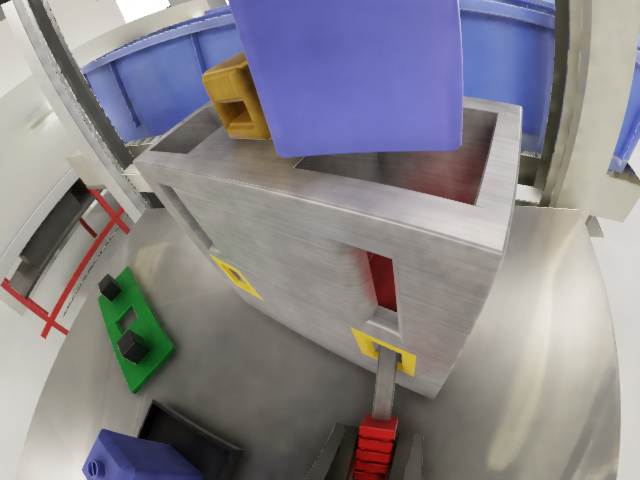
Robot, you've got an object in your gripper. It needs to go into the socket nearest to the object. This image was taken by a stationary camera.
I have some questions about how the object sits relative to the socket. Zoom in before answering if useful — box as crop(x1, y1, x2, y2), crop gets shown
crop(180, 0, 570, 390)
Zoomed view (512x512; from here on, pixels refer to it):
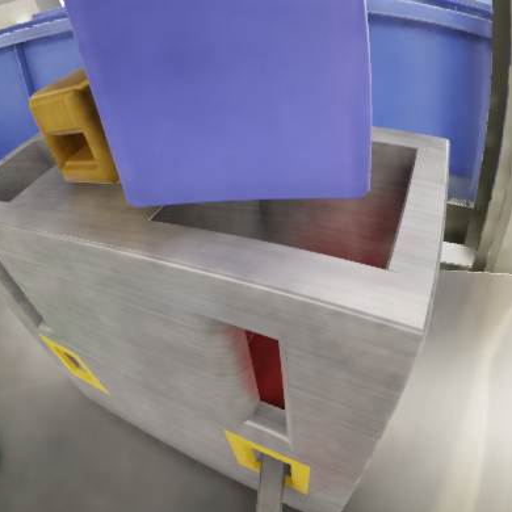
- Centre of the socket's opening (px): (296, 175)
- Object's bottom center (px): (251, 155)
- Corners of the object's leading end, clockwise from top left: (177, 134), (342, 123), (373, 200), (122, 210)
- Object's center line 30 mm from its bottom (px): (228, 18)
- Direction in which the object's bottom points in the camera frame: [0.21, 0.70, 0.68]
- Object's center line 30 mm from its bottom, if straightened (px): (221, 20)
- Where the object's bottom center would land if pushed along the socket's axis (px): (254, 172)
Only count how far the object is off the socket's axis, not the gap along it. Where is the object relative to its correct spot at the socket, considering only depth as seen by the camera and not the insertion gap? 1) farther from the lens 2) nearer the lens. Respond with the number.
1
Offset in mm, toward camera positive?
-4 mm
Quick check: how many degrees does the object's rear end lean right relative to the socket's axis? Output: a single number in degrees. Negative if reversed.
2.6
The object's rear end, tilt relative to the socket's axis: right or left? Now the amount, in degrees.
Right, 2.6°
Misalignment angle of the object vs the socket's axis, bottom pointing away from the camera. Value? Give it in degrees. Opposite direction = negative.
-4.5
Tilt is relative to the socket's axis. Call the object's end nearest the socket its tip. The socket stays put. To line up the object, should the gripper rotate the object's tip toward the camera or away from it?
Rotate the tip 4.5° away from the camera.
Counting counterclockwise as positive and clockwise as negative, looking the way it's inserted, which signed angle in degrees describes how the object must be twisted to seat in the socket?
-21.2°
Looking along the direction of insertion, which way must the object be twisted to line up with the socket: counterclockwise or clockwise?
clockwise
